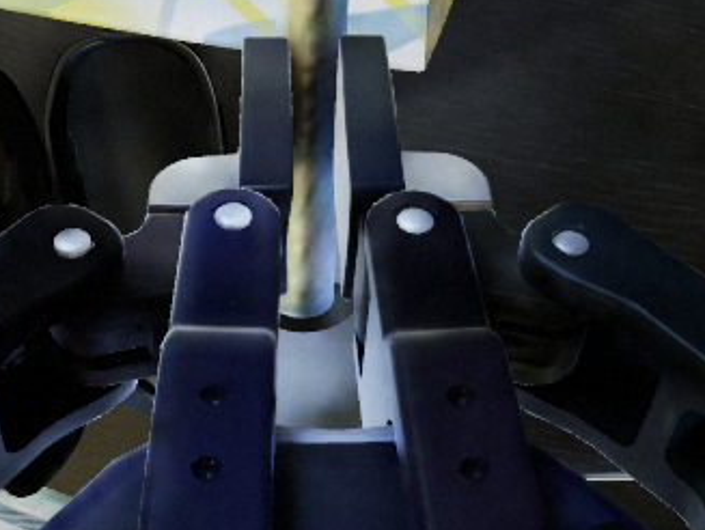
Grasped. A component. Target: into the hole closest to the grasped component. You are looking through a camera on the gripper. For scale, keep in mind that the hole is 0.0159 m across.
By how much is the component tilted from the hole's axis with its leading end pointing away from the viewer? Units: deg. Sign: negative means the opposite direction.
1
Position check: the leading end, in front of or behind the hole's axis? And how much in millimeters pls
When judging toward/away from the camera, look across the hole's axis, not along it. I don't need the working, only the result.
in front, 0.2 mm
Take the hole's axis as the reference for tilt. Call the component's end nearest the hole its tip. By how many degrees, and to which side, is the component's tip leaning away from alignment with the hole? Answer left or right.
10 degrees, left
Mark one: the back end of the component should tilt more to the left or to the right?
left
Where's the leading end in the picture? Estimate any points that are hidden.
[301, 303]
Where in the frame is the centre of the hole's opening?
[311, 305]
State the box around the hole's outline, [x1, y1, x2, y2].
[266, 280, 356, 332]
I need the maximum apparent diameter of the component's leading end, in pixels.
64 px
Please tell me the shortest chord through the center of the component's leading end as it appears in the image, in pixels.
36 px
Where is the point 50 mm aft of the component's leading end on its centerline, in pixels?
[311, 45]
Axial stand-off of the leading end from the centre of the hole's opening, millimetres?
1.1 mm
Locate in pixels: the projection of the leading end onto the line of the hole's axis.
[310, 301]
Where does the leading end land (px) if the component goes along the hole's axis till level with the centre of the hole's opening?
[302, 308]
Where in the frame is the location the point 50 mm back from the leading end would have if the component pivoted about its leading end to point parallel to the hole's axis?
[257, 47]
